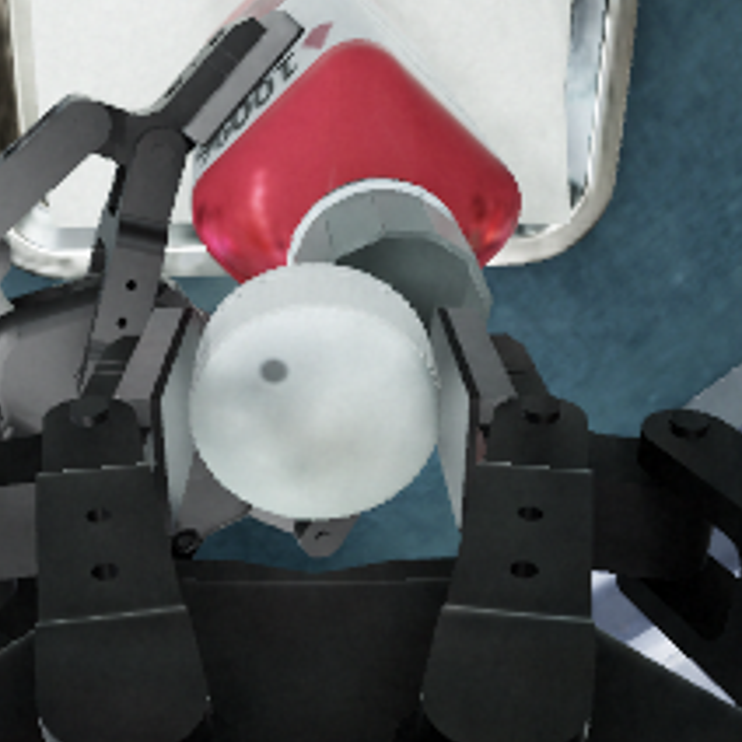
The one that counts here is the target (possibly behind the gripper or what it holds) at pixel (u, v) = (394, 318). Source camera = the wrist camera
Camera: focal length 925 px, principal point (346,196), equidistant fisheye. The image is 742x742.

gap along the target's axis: 3.9 mm

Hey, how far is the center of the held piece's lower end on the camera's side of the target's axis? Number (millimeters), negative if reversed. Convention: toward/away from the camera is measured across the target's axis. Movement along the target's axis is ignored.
-4.2

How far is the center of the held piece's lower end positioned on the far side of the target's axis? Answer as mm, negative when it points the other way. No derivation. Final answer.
+4.2
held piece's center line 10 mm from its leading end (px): (315,398)
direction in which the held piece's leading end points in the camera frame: [-0.05, -0.31, 0.95]

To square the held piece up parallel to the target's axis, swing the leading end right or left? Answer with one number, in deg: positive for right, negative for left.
-3
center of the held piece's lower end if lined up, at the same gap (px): (398,330)
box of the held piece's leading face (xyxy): [197, 260, 431, 465]
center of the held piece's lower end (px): (314,369)
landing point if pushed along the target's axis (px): (312,356)
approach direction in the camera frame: [-0.12, -0.42, 0.90]
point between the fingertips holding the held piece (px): (315,373)

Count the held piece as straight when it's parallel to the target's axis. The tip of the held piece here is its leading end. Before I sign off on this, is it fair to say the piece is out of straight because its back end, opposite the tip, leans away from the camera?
No
